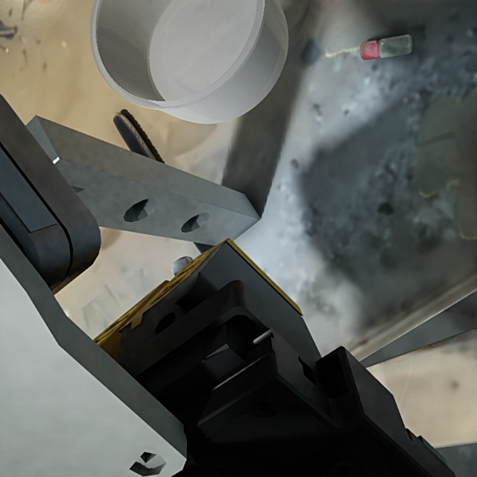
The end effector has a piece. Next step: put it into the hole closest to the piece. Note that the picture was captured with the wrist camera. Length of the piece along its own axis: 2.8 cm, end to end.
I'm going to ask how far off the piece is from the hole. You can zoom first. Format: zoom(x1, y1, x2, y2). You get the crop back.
zoom(90, 160, 220, 290)
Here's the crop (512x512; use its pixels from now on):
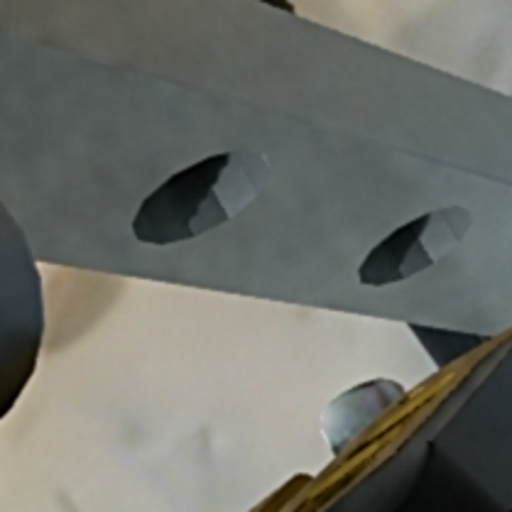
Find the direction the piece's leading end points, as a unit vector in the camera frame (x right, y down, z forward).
[-0.48, -0.82, 0.33]
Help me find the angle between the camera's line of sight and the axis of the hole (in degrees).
64°
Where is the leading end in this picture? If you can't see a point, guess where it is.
[356, 399]
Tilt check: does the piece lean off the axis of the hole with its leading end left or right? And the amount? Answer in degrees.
right, 2°
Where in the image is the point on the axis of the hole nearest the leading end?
[328, 417]
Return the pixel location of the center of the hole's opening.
[202, 197]
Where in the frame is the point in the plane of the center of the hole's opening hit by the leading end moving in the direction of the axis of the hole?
[229, 179]
